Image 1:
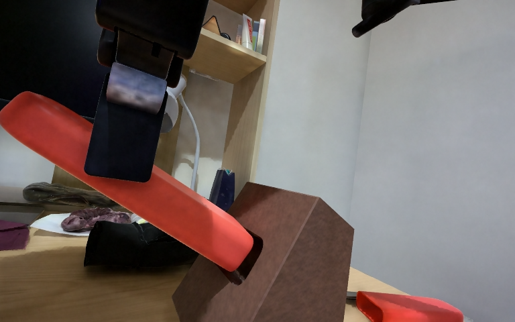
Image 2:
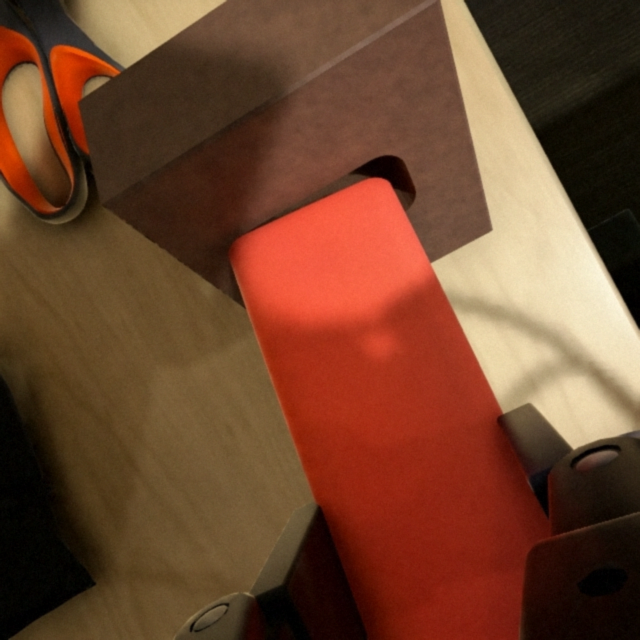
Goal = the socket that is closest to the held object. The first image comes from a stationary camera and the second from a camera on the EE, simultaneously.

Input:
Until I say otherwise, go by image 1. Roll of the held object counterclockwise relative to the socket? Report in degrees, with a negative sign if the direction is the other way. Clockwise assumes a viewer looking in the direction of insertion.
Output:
-8

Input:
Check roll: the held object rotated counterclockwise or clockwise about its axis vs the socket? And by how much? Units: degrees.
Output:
8 degrees clockwise
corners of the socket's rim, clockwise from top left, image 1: (229, 218), (267, 241), (238, 291), (206, 254)
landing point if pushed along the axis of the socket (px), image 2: (311, 225)
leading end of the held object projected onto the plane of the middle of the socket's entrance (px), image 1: (234, 242)
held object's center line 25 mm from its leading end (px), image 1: (197, 219)
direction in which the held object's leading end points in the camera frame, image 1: [0.69, 0.60, 0.40]
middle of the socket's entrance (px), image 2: (324, 224)
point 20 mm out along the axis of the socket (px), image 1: (205, 231)
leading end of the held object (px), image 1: (231, 241)
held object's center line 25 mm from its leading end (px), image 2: (348, 314)

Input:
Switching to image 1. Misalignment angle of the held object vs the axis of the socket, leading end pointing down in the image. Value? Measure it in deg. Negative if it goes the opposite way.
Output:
1
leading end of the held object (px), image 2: (313, 230)

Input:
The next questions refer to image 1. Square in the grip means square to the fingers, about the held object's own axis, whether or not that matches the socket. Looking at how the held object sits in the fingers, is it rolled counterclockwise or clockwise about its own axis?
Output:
clockwise
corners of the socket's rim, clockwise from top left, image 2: (218, 248), (397, 144), (422, 203), (266, 289)

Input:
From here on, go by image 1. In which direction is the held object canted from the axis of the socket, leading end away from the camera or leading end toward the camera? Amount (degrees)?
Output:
1 degree toward

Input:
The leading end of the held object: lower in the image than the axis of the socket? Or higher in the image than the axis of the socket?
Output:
higher

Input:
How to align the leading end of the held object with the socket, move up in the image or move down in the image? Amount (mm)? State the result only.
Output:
2.9 mm down
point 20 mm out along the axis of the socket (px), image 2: (354, 288)
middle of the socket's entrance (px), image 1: (233, 248)

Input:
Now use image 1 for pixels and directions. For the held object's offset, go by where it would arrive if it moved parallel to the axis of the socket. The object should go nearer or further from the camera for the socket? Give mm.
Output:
Nearer, 2.6 mm.

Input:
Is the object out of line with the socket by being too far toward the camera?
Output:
No
